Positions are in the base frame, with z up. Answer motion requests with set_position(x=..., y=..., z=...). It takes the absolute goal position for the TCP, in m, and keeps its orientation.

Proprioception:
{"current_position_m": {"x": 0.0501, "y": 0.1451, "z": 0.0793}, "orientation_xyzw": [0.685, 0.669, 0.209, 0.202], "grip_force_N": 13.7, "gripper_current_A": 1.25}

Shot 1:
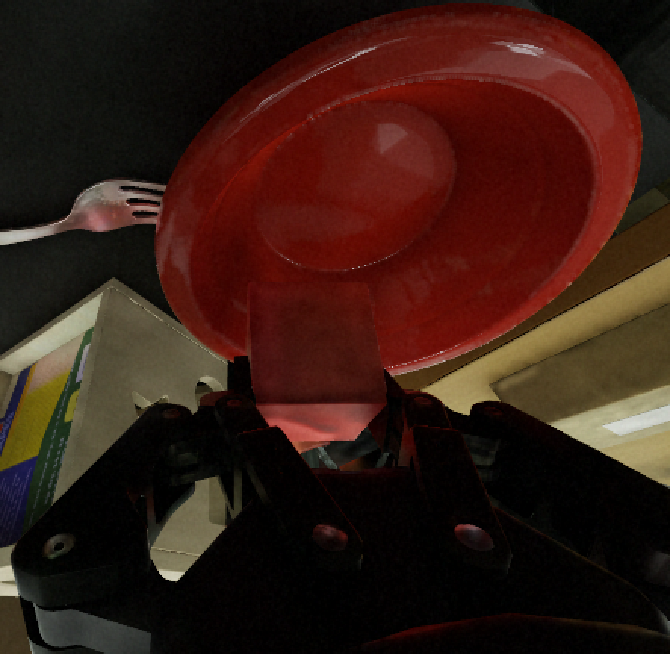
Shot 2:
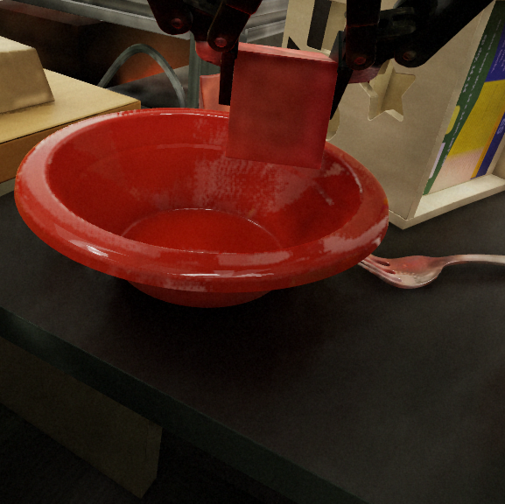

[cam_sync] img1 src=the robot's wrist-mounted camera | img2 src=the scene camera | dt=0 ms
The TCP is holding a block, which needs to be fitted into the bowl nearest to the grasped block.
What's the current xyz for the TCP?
{"x": 0.0501, "y": 0.1451, "z": 0.0793}
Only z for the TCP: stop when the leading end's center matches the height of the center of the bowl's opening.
set_position(x=0.0501, y=0.1451, z=0.0745)
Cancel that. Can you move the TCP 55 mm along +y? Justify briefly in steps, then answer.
Now at {"x": 0.0501, "y": 0.1451, "z": 0.0793}
Move by {"x": 0.0000, "y": 0.0550, "z": 0.0000}
x: 0.0501 + 0.0000 = 0.0501
y: 0.1451 + 0.0550 = 0.2001
z: 0.0793 + 0.0000 = 0.0793
Final answer: set_position(x=0.0501, y=0.2001, z=0.0793)
